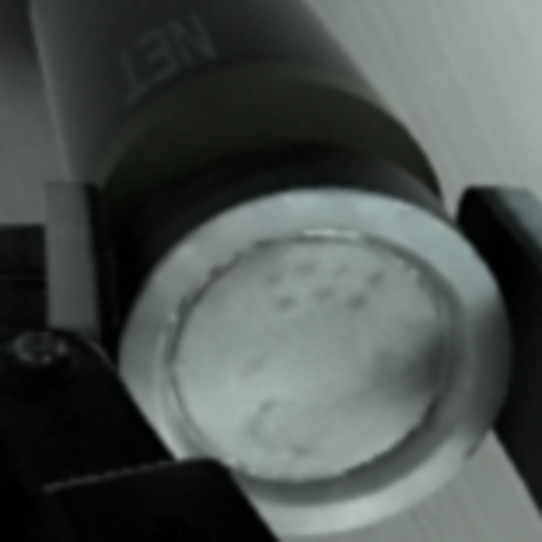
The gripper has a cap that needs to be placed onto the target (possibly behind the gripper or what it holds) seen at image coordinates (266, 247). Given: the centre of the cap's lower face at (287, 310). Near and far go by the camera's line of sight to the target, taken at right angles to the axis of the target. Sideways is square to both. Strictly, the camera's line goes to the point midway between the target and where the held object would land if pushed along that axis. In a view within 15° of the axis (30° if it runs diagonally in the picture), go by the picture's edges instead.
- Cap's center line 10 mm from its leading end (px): (306, 358)
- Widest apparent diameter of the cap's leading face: 371 px
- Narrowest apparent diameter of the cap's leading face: 318 px
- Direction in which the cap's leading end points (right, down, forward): [-0.01, -0.35, 0.94]
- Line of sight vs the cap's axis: 32°
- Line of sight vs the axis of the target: 31°
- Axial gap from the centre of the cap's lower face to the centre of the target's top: 5 mm
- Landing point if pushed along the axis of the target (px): (277, 287)
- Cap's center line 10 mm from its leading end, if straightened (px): (309, 361)

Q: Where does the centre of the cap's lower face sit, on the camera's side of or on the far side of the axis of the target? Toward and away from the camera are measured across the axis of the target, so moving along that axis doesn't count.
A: Far side

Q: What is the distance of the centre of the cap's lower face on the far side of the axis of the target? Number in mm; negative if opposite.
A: +5

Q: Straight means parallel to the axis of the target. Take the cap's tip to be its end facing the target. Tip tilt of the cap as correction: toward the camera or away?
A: As correction, the tip should be tilted 2° toward the camera.
